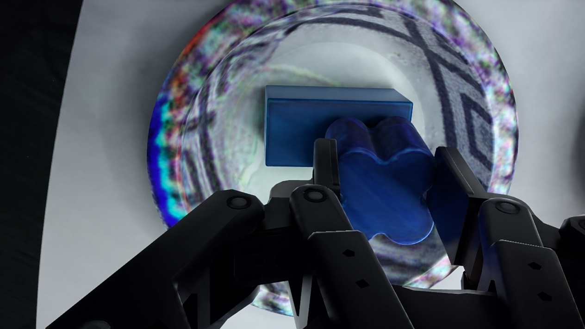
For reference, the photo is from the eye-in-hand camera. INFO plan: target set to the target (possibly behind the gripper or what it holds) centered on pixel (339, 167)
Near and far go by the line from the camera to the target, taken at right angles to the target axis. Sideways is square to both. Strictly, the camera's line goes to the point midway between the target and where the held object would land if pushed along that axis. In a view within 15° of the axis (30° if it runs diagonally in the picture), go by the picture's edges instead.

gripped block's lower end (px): [369, 159]
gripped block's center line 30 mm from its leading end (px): [379, 191]
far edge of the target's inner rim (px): [405, 282]
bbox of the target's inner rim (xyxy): [179, 3, 492, 299]
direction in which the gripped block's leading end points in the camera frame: [0.03, -0.38, 0.92]
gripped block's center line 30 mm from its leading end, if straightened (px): [388, 188]
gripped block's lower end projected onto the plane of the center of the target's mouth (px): [368, 157]

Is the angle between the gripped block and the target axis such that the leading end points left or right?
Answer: right

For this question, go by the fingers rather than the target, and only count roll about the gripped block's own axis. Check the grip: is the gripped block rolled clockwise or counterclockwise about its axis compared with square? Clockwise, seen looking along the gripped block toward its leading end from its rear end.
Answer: counterclockwise
